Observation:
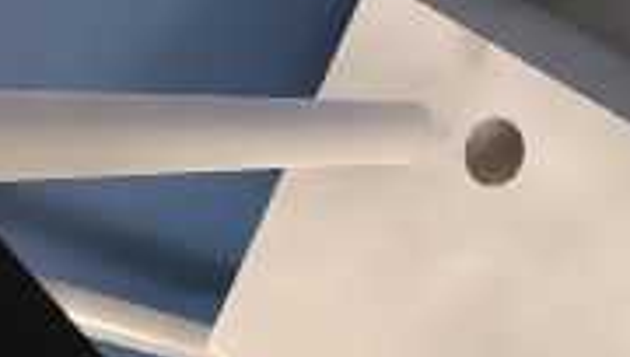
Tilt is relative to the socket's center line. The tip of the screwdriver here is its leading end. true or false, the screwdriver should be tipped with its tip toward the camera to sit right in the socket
true
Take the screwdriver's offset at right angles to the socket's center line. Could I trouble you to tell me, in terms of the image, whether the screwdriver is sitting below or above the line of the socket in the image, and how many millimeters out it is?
Above, 2.5 mm
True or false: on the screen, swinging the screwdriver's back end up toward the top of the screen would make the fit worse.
True
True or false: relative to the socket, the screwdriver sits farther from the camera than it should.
True
